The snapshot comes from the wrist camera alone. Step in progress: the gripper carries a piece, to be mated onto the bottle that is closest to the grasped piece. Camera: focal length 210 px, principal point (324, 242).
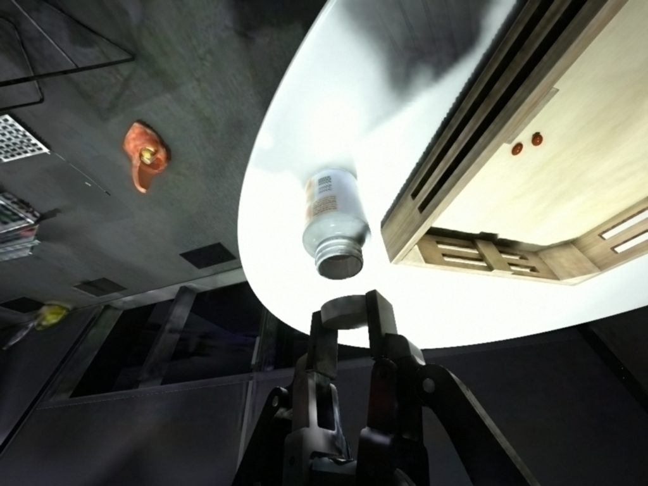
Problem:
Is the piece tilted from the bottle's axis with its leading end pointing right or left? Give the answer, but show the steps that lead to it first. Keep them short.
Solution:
Leading end at (350, 305)
10 mm back along its center line: (352, 321)
If it were straight, that would be at (352, 320)
The difference has a component of 0.5 px right
At about 1.56 px/mm, that's 0.5 / 1.56 = 0.3 mm
Its rear end leans asin(0.3 / 10) = 2° that way, so its leading end points left
Final answer: Left
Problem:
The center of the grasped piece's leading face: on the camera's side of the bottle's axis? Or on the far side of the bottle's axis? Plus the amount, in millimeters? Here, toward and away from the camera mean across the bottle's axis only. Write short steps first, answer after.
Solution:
Leading end at (350, 305), bottle at (339, 267)
Gap along the axis ≈ 26.8 mm
Pushed straight on, it lands at (346, 272)
Its miss has a component of 4.9 px away from the camera
Scale that way ≈ 0.74 px/mm
Offset = 4.9 / 0.74 = 6.6 mm
Final answer: Far side, 6.6 mm
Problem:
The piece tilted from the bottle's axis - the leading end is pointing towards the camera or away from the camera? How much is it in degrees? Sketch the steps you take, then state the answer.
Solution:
Leading end at (350, 305)
10 mm back along its center line: (352, 321)
If it were straight, that would be at (352, 320)
The difference has a component of 0.6 px away from the camera
At about 0.58 px/mm, that's 0.6 / 0.58 = 1.0 mm
Its rear end leans asin(1.0 / 10) = 6° that way, so its leading end points towards the camera
Final answer: Towards, 6°
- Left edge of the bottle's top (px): (316, 270)
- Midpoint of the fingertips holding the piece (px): (350, 306)
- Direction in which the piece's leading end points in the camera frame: [-0.09, -0.81, 0.57]
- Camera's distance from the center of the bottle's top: 15.6 cm
